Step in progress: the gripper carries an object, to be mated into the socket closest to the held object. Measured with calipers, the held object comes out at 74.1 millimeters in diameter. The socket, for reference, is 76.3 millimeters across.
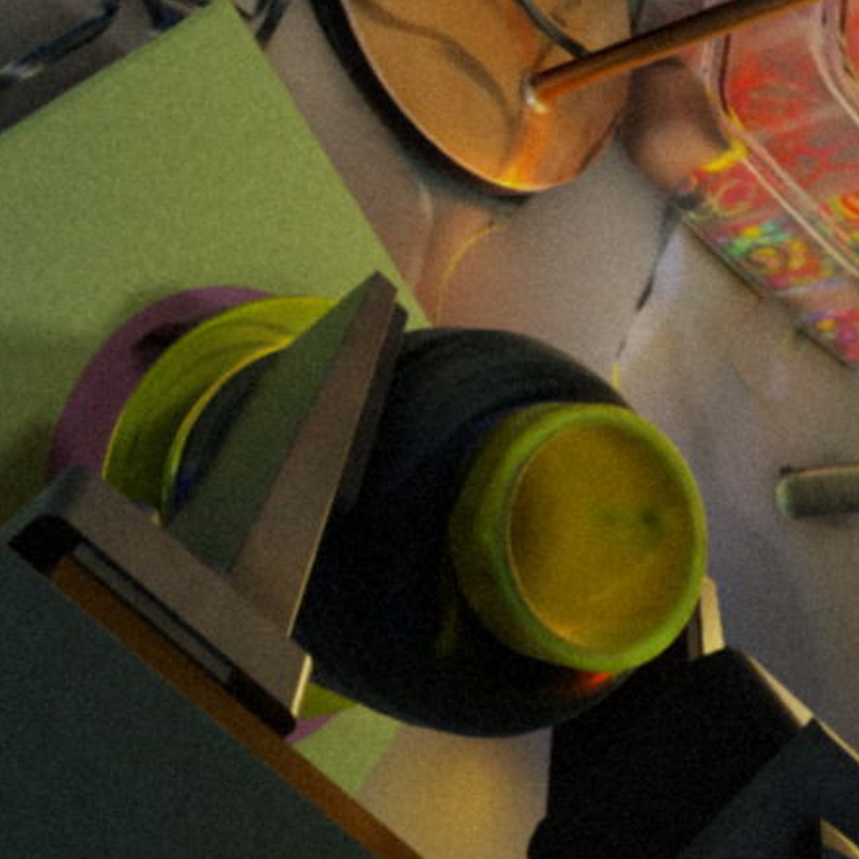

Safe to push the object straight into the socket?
Not yet. Tilt the object's rear end 4.3 degrees up in the image and 19.0 degrees away from the camera, pivoting on its leading end. Shift the object 3.1 mm toward the camera. Then guide it straight in.
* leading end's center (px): (301, 498)
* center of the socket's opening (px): (246, 508)
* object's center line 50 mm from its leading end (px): (420, 510)
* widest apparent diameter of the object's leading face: 424 px
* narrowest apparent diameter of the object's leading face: 380 px
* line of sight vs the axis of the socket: 36.8 degrees
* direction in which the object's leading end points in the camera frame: [-0.38, 0.22, 0.90]
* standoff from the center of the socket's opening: 12.6 mm
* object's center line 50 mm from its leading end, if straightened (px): (504, 474)
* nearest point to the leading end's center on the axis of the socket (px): (288, 503)
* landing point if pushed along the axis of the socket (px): (259, 503)
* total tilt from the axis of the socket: 19.4 degrees
